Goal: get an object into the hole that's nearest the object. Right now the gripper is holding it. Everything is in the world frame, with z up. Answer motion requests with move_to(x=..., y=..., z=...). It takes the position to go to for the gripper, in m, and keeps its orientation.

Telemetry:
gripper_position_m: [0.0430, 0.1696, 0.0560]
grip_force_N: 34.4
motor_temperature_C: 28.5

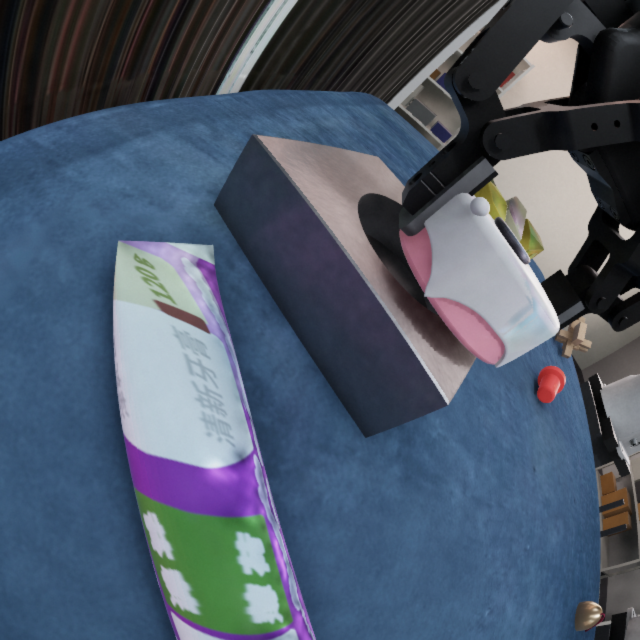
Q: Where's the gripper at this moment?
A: [0.0430, 0.1696, 0.0560]

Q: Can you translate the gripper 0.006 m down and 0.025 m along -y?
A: move_to(x=0.0430, y=0.1446, z=0.0500)
